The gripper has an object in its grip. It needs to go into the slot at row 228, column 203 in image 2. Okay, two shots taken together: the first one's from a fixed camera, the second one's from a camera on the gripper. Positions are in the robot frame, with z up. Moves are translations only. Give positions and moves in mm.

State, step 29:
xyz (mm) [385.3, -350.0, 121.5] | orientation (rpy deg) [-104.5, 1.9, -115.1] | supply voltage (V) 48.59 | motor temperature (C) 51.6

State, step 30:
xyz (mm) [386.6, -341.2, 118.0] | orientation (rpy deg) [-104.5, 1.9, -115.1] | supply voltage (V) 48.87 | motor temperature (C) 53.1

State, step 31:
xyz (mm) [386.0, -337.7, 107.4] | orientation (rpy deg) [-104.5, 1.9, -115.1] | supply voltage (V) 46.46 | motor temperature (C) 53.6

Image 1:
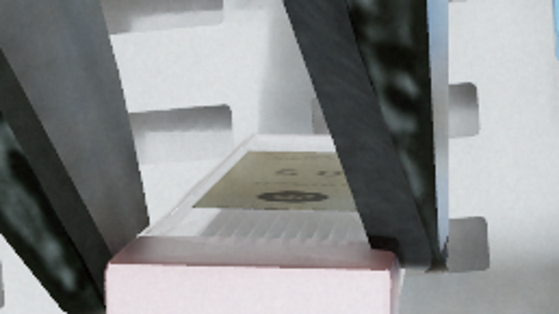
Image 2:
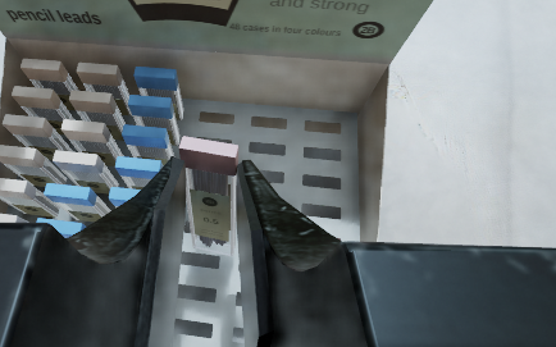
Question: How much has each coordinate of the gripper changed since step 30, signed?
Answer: [-0.6, 3.5, -10.6]
